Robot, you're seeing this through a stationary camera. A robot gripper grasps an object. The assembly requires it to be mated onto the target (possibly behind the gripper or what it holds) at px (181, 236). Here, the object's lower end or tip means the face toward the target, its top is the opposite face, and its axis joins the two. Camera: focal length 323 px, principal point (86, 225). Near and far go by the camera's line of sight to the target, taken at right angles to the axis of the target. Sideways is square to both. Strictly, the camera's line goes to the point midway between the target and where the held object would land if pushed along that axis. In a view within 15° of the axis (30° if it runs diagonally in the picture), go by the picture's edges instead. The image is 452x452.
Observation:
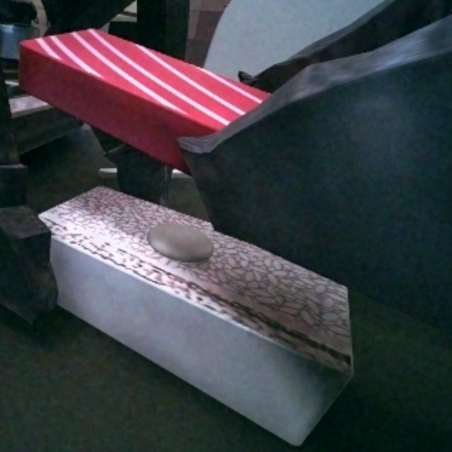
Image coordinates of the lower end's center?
(192, 141)

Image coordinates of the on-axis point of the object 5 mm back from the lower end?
(201, 118)

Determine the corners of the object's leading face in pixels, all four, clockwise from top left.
(16, 88), (85, 67), (405, 204), (403, 287)

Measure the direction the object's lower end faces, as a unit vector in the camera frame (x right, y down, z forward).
[-0.14, 0.71, 0.69]

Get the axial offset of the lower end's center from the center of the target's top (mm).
23.0

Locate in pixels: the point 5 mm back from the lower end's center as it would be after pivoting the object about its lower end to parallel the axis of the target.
(198, 115)

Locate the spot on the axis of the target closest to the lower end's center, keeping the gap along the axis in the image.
(207, 141)

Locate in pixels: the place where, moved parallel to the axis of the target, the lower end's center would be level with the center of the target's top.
(168, 237)

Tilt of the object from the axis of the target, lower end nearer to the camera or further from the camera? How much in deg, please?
14 degrees further

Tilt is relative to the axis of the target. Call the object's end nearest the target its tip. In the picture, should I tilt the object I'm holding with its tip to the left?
No

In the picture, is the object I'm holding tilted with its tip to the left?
Yes

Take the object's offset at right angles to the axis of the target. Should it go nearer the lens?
No
